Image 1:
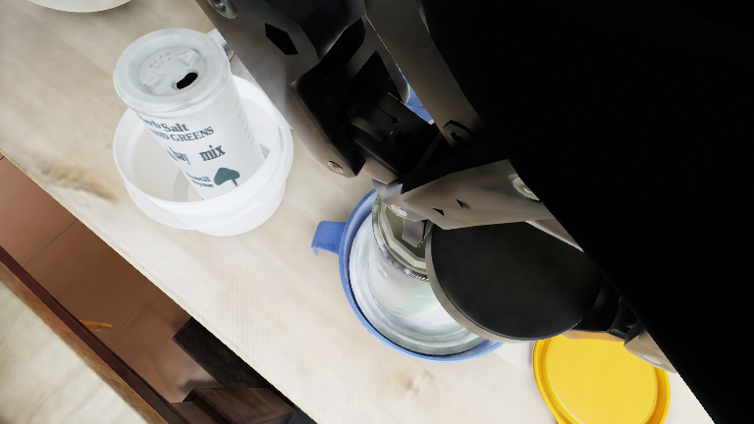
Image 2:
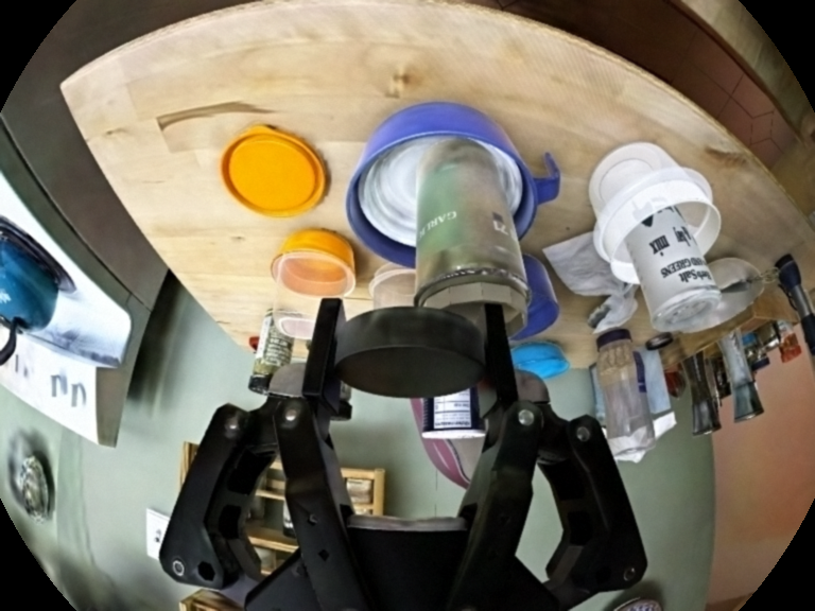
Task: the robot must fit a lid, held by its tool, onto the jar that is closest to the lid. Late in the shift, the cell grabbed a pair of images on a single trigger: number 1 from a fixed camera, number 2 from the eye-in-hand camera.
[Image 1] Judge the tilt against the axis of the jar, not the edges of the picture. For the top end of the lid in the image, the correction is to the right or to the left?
right
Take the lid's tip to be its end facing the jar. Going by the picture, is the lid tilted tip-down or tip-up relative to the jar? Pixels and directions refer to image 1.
tip-up
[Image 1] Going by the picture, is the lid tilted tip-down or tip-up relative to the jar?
tip-up
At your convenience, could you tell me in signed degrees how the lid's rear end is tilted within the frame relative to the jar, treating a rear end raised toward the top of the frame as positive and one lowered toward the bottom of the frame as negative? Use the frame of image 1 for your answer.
-3°
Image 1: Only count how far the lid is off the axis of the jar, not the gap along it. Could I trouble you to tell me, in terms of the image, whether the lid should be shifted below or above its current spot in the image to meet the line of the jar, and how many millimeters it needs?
Above, 23.0 mm
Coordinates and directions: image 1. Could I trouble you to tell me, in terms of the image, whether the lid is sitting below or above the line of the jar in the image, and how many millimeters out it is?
Below, 23.0 mm
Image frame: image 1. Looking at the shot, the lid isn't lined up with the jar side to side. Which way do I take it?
Left
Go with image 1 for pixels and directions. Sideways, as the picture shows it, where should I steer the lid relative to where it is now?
Further left
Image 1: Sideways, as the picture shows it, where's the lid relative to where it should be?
Too far right
